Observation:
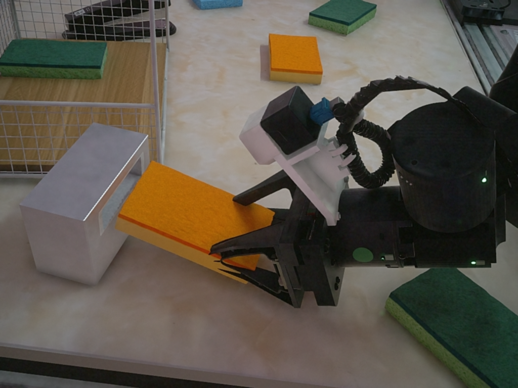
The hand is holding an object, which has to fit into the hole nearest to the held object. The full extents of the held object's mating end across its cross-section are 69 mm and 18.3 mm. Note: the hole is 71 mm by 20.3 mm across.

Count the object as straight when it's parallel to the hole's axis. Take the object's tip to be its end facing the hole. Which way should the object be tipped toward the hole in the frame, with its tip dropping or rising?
dropping
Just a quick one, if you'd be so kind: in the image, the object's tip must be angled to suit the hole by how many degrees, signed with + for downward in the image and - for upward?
+9°
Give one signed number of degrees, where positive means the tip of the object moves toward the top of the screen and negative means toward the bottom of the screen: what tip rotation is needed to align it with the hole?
-9
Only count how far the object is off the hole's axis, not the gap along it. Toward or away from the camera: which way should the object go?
Toward the camera
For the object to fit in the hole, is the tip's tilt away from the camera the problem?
No
